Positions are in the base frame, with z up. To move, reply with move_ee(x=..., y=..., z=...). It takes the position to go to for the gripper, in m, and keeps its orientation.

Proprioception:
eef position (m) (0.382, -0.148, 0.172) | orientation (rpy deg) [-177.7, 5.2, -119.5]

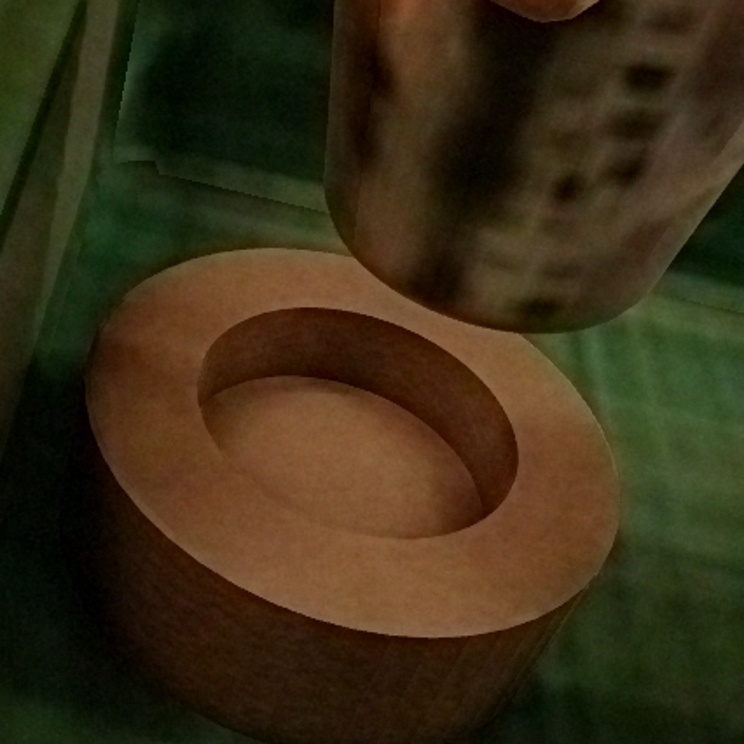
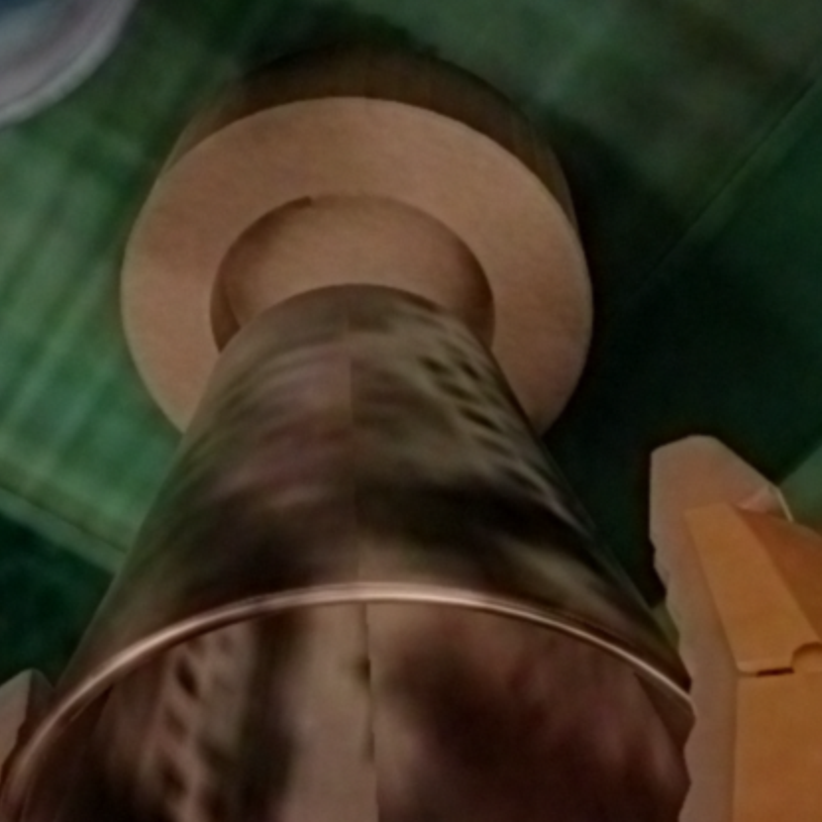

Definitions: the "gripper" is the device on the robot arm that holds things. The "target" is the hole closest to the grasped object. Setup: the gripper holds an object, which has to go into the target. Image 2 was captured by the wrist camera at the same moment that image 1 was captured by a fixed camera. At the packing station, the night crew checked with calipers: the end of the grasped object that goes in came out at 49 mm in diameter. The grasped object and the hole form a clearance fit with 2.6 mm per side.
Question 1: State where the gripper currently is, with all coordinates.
(0.382, -0.148, 0.172)
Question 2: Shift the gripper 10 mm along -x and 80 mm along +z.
move_ee(x=0.372, y=-0.148, z=0.252)
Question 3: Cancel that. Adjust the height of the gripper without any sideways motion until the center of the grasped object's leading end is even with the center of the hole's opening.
move_ee(x=0.382, y=-0.148, z=0.126)
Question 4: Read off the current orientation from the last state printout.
[-177.7, 5.2, -119.5]
